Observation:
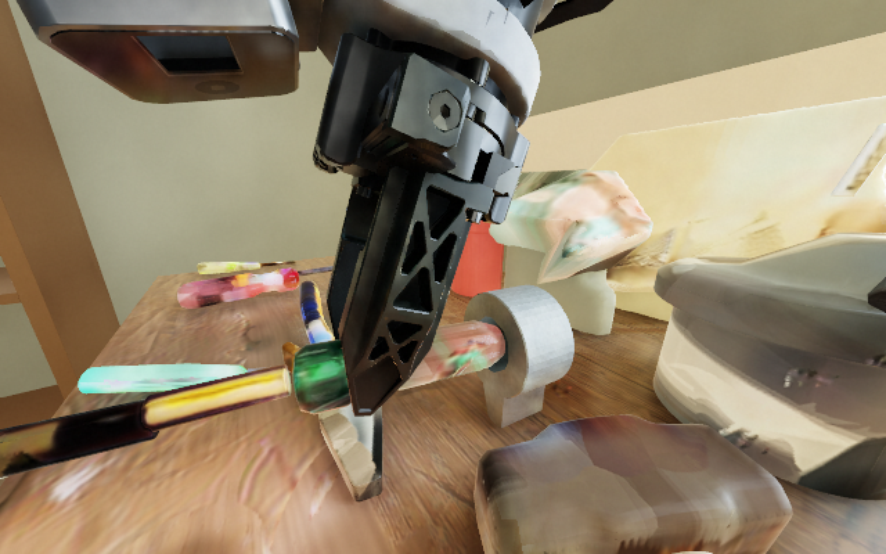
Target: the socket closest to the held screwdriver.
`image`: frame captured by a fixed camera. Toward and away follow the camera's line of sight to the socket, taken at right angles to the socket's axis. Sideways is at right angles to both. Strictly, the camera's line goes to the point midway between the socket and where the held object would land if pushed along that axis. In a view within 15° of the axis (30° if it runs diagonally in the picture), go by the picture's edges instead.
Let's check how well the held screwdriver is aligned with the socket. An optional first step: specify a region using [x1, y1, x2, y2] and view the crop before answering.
[390, 260, 570, 440]
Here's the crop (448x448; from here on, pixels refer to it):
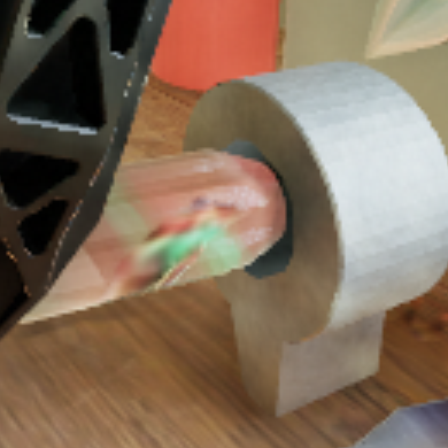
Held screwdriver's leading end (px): (263, 201)
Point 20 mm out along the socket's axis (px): (159, 233)

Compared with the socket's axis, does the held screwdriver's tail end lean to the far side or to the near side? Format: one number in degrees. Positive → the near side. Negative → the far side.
-2.1

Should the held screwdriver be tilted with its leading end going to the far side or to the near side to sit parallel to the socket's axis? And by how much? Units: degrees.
2.1 degrees to the far side
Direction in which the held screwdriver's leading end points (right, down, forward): [0.91, -0.10, 0.40]
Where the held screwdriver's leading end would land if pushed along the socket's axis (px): (266, 200)
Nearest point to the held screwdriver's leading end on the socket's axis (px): (245, 209)

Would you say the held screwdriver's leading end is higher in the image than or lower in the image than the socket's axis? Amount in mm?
1 mm higher
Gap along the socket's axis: 1 mm
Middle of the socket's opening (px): (248, 209)

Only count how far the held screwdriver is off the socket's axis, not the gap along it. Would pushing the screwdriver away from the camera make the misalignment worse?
No
